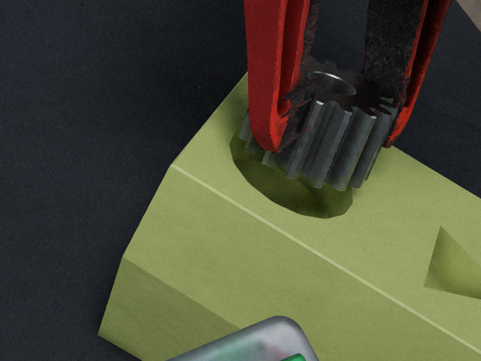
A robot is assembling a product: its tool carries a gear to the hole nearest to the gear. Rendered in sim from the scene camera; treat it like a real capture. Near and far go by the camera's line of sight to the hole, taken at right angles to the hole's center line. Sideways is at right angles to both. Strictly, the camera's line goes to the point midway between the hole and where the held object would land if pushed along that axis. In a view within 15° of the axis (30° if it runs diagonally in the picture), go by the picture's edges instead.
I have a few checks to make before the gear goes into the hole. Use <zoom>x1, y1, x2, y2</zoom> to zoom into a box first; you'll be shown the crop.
<zoom>200, 0, 440, 240</zoom>
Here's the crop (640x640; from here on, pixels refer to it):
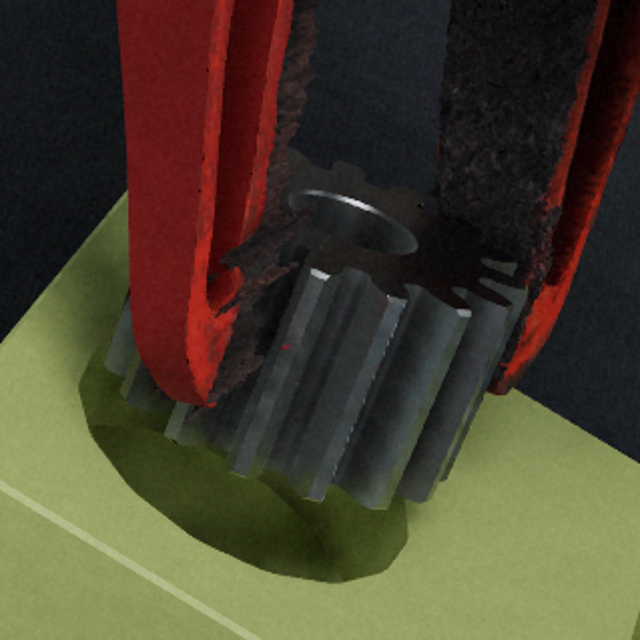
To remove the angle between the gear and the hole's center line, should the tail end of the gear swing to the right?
Yes
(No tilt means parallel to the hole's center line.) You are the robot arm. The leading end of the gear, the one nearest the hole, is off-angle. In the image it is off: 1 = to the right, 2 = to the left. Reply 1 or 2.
1
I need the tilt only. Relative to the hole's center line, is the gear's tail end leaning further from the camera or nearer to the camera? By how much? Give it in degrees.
Further, 8°
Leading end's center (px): x=274, y=415
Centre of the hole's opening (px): x=246, y=452
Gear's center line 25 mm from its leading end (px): x=352, y=223
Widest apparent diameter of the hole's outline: 366 px
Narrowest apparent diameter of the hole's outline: 187 px
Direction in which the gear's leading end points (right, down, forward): [-0.32, 0.85, 0.41]
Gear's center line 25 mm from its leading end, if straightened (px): x=377, y=248
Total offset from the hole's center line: 1 mm
